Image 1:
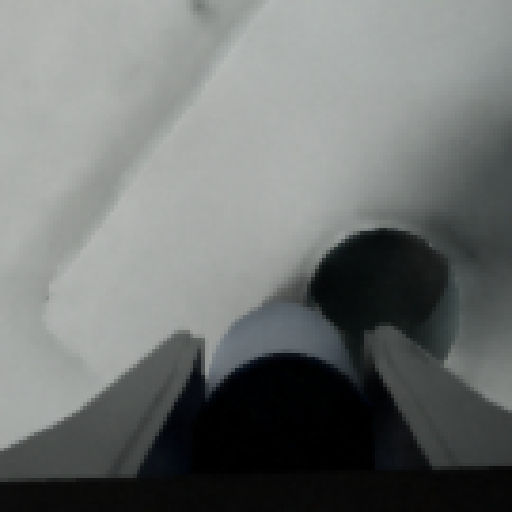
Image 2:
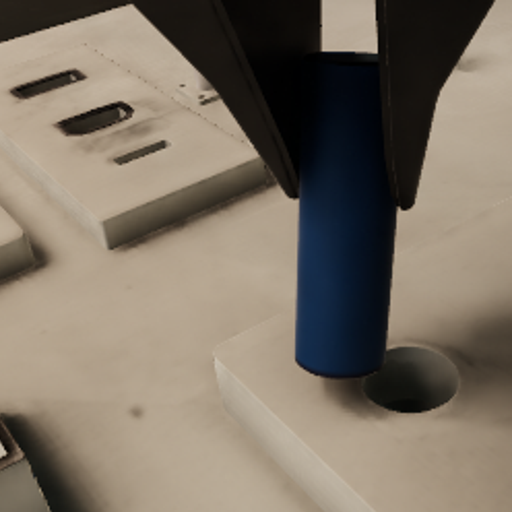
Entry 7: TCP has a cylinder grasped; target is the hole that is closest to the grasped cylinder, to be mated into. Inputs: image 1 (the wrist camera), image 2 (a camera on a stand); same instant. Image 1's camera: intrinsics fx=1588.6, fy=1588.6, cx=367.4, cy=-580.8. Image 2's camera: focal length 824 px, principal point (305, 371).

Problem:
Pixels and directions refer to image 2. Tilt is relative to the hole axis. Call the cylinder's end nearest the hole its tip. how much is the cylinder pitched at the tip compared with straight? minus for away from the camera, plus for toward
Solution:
+16°
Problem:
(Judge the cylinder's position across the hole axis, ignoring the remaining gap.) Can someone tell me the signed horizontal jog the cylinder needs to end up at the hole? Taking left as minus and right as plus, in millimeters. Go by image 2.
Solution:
+12.1 mm
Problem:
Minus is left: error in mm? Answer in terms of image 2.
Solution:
-12.1 mm
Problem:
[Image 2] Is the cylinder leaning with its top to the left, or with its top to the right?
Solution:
Top to the right
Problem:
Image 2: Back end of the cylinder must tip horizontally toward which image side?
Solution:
Left
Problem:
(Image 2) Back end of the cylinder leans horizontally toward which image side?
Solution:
Right
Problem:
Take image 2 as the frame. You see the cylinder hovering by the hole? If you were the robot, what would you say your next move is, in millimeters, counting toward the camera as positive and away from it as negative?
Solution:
-2.0 mm
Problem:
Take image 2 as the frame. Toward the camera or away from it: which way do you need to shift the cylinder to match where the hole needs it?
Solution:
Away
